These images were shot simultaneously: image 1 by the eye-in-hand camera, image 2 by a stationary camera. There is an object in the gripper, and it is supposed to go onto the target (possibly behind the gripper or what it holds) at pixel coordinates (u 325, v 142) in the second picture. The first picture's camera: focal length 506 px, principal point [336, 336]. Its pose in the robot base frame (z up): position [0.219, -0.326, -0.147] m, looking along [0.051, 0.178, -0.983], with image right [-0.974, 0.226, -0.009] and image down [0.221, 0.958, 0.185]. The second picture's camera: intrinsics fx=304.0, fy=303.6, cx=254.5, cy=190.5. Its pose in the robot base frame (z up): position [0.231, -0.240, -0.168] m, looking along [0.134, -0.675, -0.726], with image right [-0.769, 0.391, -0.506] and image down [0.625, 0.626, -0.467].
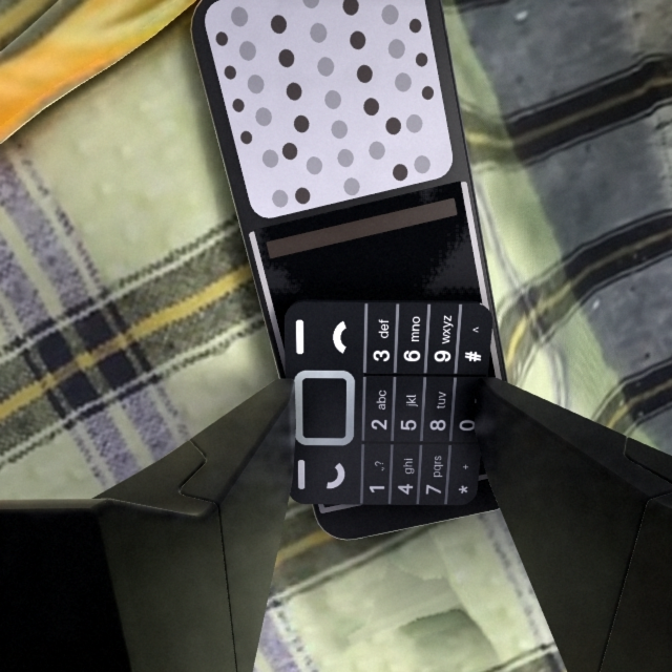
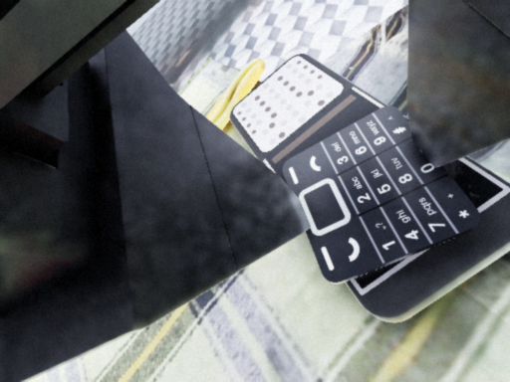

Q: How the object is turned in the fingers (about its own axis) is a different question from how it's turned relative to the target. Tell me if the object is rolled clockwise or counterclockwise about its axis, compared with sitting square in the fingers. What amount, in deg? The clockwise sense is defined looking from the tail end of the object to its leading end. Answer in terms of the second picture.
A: clockwise, 1°

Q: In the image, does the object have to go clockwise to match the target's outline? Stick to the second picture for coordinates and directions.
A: No.

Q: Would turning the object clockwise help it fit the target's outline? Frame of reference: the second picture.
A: No.

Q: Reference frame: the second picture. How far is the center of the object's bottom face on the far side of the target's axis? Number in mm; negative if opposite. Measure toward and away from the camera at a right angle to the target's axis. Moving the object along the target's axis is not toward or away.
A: -27.9

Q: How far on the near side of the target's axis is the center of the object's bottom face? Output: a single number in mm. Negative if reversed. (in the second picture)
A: 27.9

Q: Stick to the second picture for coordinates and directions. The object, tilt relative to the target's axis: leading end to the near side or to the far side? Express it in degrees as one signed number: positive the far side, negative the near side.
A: 5

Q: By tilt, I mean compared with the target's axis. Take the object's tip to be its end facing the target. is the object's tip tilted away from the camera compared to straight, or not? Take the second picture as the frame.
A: yes

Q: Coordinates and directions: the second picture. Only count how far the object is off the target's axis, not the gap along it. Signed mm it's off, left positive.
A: -3.3 mm

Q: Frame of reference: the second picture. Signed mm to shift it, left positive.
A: 3.3 mm
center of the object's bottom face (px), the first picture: [384, 404]
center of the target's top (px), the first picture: [369, 274]
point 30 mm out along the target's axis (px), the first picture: [380, 286]
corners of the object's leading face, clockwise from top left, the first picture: [285, 299], [490, 300], [472, 498], [288, 497]
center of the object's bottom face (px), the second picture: [364, 190]
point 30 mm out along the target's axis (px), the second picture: [292, 85]
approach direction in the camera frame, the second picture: [0.51, 0.47, 0.73]
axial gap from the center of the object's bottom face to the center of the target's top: 2.9 mm
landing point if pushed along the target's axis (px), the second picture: [366, 195]
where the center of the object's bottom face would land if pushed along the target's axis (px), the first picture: [383, 400]
